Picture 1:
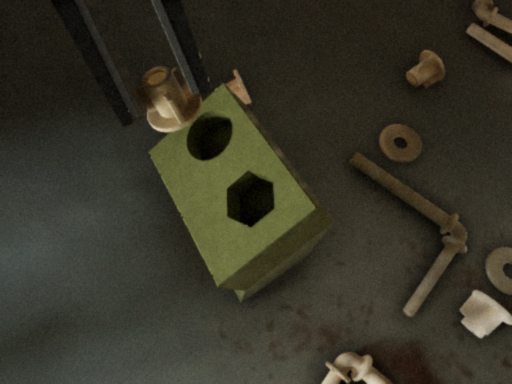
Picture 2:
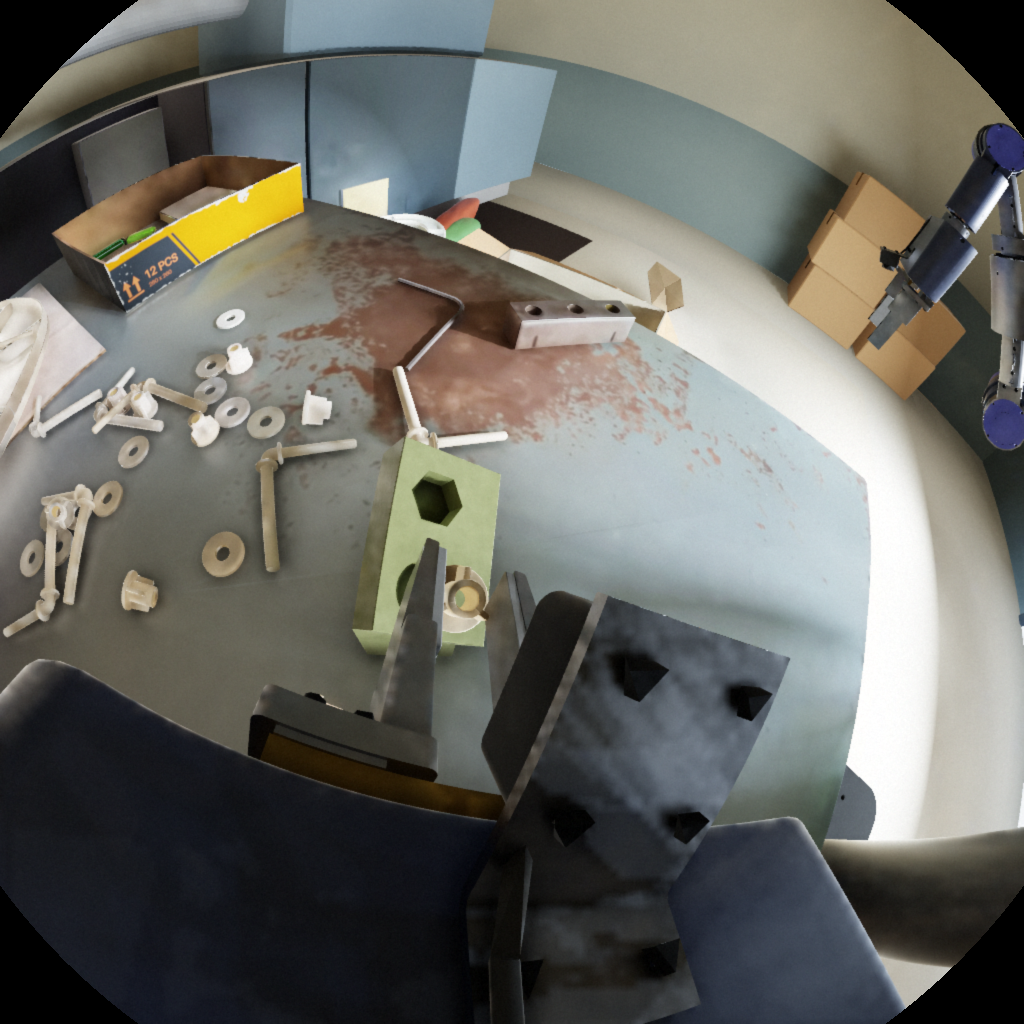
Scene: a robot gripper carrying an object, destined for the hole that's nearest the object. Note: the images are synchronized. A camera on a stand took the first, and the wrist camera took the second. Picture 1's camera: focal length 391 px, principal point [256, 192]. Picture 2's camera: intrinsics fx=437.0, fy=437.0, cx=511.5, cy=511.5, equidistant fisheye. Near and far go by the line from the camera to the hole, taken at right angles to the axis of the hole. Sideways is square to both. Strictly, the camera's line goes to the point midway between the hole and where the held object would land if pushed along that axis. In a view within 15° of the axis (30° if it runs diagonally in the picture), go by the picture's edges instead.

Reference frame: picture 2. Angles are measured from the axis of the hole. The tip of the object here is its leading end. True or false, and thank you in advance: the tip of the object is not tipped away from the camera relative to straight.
False
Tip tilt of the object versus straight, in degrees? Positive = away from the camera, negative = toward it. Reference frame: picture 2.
+19°
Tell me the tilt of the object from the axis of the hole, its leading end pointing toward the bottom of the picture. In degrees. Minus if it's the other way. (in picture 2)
-1
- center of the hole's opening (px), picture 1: [208, 135]
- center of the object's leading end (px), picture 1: [175, 110]
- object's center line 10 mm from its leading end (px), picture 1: [165, 93]
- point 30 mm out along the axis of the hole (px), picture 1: [167, 104]
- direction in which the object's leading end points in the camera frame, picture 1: [0.23, 0.53, 0.82]
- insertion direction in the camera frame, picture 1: [0.45, 0.27, 0.85]
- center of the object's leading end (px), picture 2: [454, 598]
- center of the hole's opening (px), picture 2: [424, 592]
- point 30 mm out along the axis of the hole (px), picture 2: [466, 587]
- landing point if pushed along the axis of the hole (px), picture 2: [425, 601]
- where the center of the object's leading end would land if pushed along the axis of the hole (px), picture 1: [204, 131]
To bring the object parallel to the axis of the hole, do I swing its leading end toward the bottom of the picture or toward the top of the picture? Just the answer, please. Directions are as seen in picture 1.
up
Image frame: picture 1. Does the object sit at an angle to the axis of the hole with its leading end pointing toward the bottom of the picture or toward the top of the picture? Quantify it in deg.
down, 19°
